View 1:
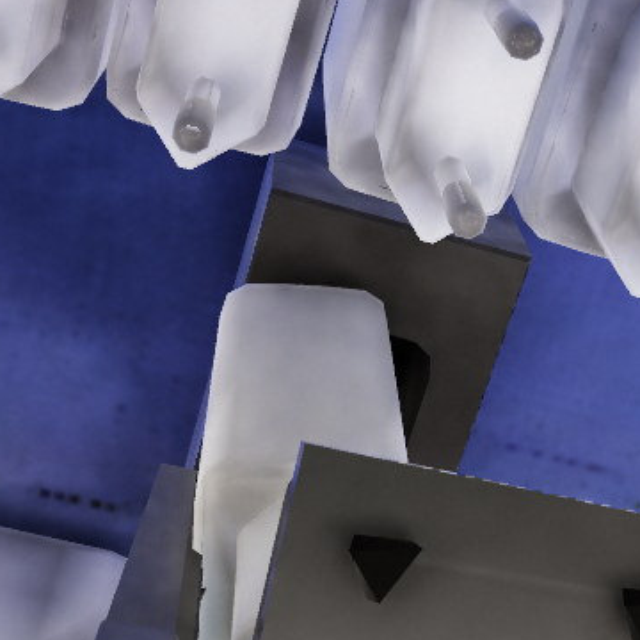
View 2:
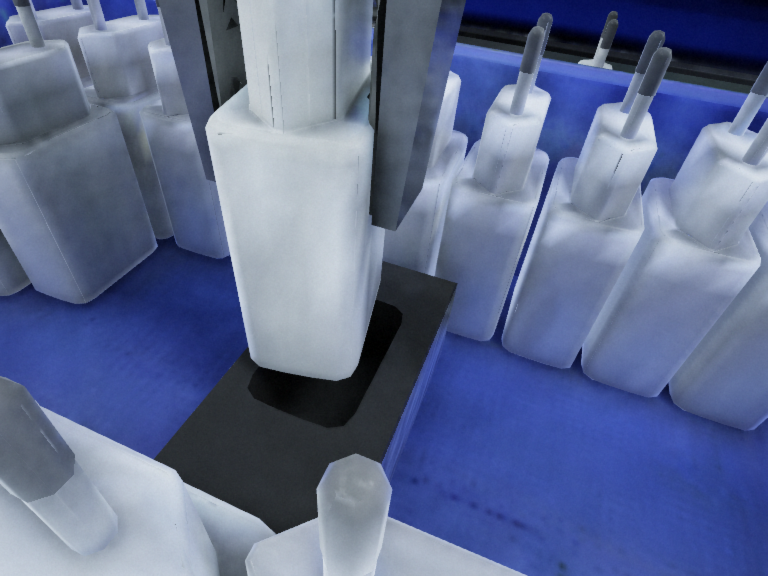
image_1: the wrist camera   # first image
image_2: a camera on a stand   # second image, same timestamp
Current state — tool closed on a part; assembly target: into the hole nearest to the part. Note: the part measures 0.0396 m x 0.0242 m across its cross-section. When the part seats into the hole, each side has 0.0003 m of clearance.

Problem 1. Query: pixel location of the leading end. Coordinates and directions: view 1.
(298, 405)
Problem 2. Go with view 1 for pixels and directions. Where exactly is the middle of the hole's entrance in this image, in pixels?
(325, 443)
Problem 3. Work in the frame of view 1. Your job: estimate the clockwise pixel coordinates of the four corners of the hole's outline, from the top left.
(280, 306), (440, 346), (365, 569), (214, 536)
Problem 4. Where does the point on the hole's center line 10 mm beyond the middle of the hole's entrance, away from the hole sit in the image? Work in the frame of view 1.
(326, 474)
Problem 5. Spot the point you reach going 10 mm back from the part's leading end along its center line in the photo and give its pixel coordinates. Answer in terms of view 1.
(298, 436)
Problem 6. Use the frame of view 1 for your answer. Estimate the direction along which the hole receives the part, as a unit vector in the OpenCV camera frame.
[-0.09, -0.37, 0.93]
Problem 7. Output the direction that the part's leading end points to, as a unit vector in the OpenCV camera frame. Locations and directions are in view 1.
[-0.09, -0.38, 0.92]
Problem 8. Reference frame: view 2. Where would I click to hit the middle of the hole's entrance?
(332, 347)
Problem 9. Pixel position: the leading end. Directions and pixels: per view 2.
(322, 313)
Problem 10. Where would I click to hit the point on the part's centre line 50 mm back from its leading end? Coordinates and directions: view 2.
(316, 114)
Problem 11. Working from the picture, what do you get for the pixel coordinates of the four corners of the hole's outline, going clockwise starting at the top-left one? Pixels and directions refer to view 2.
(324, 282), (408, 309), (343, 435), (238, 393)
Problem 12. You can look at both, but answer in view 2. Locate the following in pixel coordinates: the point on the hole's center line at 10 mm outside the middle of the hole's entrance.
(332, 317)
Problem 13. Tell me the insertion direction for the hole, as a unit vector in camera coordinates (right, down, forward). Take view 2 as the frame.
[-0.07, 0.75, 0.66]
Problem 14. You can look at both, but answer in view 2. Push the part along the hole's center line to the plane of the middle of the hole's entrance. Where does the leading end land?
(322, 321)
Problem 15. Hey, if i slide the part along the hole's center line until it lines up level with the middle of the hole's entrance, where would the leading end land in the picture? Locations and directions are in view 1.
(298, 397)
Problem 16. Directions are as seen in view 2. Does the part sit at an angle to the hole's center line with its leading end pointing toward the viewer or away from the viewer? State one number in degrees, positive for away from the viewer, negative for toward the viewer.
1
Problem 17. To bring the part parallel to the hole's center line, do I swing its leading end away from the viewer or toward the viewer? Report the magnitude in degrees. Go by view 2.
Toward, 1 degree
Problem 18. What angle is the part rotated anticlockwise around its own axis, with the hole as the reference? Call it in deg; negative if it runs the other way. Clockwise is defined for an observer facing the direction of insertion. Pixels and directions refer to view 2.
12
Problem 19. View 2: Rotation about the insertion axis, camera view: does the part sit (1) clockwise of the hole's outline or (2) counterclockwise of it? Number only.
2
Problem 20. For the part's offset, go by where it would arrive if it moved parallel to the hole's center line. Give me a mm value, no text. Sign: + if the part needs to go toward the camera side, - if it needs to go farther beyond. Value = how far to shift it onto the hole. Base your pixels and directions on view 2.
8.5
